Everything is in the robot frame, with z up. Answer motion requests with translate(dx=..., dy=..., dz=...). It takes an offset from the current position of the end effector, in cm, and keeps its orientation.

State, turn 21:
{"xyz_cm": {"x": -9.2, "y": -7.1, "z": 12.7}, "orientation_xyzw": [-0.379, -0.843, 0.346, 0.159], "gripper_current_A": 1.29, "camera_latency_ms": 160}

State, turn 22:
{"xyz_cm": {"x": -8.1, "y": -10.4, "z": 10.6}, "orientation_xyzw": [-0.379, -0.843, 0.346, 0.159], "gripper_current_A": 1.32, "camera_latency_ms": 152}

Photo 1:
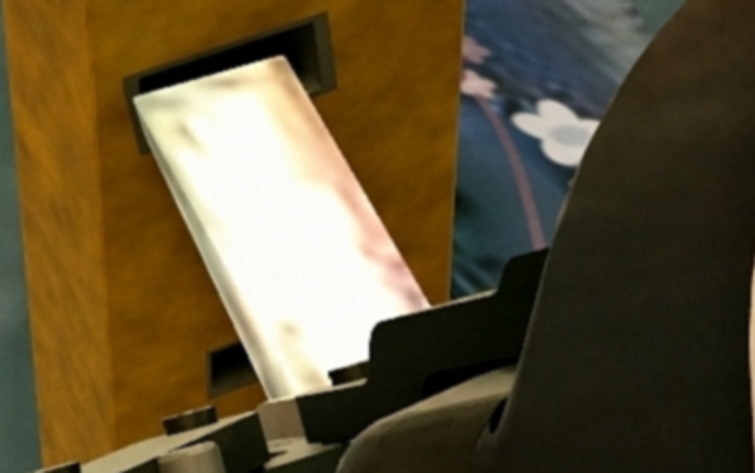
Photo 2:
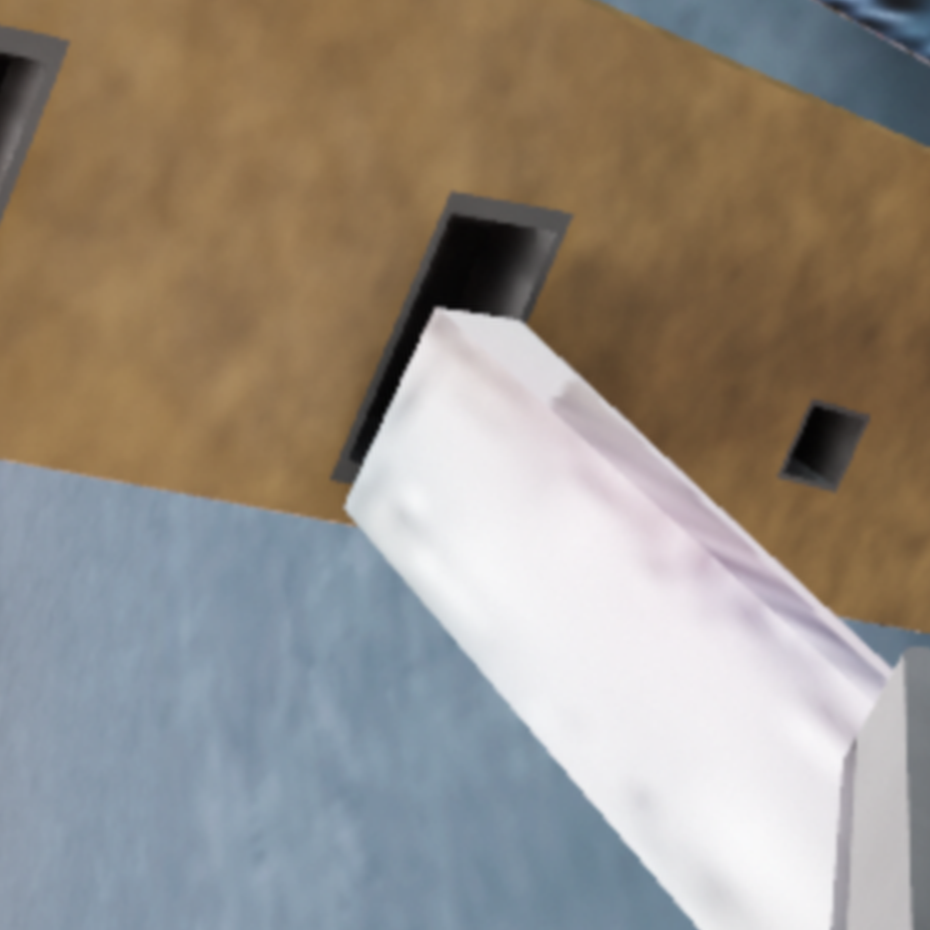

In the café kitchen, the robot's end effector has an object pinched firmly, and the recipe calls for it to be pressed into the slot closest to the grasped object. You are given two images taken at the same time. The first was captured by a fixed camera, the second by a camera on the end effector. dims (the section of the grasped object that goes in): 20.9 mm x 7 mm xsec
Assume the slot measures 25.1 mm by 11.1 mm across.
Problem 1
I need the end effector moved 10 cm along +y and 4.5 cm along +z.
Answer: translate(dx=0.0, dy=10.0, dz=4.5)
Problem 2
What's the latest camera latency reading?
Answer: 152 ms
